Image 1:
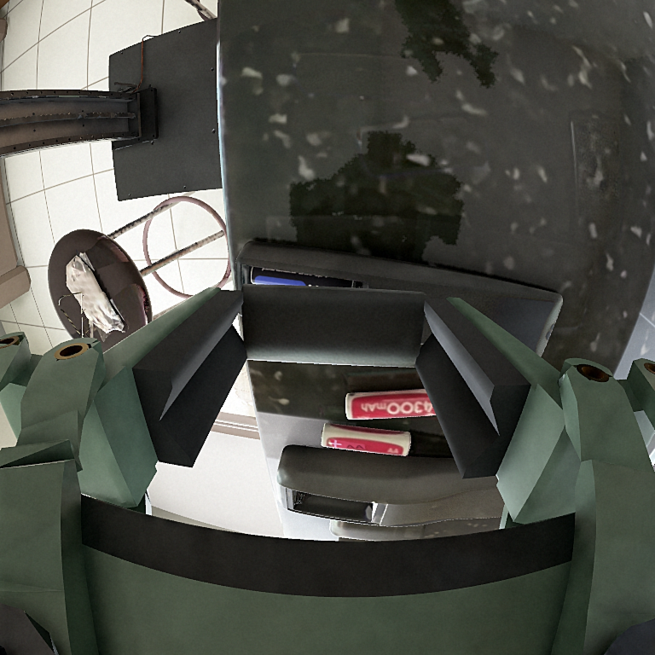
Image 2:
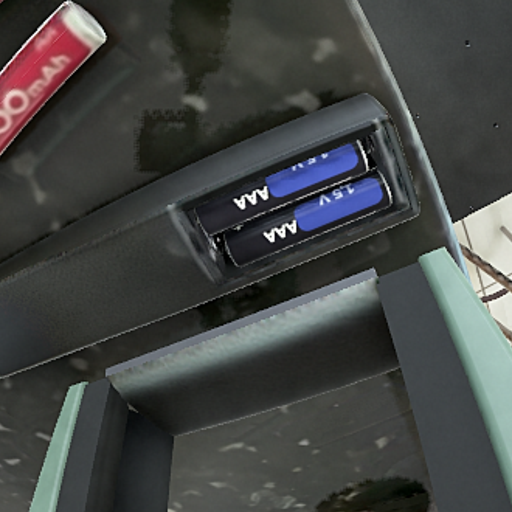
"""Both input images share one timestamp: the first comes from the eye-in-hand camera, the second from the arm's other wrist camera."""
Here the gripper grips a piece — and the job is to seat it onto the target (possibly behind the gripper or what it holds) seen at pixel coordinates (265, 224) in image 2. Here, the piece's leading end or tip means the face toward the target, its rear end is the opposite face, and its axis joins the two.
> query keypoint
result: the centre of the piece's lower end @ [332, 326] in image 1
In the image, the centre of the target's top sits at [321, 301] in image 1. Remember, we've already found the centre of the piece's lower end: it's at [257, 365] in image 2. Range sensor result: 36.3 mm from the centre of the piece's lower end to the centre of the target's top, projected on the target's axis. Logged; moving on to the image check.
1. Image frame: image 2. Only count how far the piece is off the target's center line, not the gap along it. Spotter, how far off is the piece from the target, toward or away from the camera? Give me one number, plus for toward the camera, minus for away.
-12.2 mm

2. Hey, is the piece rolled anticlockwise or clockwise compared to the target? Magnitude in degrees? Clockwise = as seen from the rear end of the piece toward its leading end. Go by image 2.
Anticlockwise, 4°

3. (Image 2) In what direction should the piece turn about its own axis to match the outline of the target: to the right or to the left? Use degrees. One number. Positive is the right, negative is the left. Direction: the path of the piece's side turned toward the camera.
+4

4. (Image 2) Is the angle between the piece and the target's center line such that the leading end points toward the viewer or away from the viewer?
Toward

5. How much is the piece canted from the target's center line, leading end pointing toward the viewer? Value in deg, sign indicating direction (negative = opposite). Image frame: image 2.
+10

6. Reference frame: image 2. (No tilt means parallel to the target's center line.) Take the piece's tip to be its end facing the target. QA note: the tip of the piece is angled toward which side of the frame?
Right

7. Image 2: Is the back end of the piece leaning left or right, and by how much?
Left, 3°
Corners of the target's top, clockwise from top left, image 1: [234, 257], [419, 283], [405, 344], [236, 317]
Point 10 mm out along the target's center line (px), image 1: [316, 312]
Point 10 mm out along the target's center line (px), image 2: [269, 241]
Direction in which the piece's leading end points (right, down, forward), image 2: [-0.05, -0.64, 0.77]
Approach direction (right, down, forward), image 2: [-0.10, -0.49, 0.87]
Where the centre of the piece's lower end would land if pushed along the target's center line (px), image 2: [249, 271]
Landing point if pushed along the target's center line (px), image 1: [345, 281]
